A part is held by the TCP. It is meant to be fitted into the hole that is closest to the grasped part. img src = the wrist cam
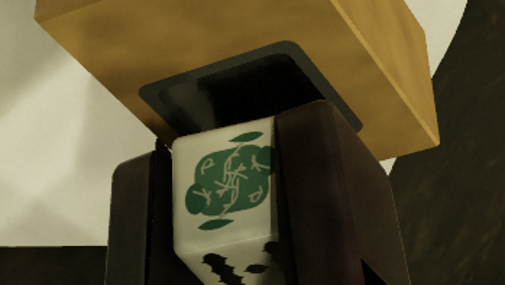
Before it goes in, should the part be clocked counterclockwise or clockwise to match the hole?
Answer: counterclockwise
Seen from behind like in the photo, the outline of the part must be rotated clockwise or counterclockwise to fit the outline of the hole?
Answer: counterclockwise
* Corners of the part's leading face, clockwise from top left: [168, 135], [290, 107], [325, 167], [211, 191]
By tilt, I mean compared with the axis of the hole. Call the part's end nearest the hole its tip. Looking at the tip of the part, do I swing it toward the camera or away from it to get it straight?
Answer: Away
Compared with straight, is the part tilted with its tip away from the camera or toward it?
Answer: It's tilted with its tip toward the camera.
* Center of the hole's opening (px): [252, 110]
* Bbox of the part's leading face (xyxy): [168, 107, 325, 191]
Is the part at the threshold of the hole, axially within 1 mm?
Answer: No
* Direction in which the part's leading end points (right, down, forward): [-0.04, -0.79, 0.61]
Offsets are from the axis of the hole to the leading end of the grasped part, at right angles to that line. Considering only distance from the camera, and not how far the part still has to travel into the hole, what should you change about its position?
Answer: Move it farther from the camera
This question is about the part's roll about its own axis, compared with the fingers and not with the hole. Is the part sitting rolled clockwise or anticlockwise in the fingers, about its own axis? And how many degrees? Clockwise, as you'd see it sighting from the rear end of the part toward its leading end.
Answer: Clockwise, 8.5 degrees
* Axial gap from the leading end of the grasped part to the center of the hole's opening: 8.0 mm
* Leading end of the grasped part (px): [249, 151]
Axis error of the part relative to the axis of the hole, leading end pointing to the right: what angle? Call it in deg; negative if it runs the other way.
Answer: -3.1
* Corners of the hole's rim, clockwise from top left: [152, 92], [285, 50], [348, 127], [223, 162]
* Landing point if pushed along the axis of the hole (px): [248, 101]
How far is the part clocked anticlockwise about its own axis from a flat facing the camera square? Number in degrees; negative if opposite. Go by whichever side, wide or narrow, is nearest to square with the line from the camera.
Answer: 16.4
